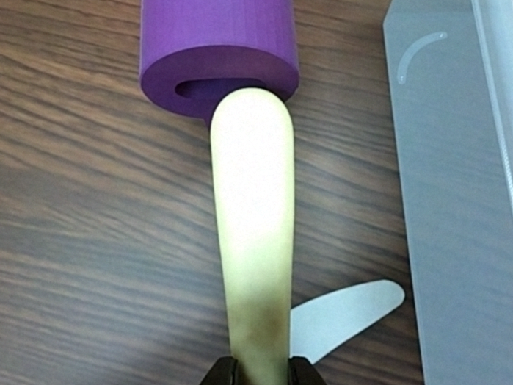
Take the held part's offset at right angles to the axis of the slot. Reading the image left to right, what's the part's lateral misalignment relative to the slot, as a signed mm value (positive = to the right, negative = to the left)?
+8 mm

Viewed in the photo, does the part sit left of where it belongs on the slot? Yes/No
No

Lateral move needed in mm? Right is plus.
-8 mm

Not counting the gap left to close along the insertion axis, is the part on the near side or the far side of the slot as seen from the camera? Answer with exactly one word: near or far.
near

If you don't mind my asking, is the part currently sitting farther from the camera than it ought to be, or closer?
closer

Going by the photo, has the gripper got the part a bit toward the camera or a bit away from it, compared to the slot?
A bit toward the camera, 3 mm.
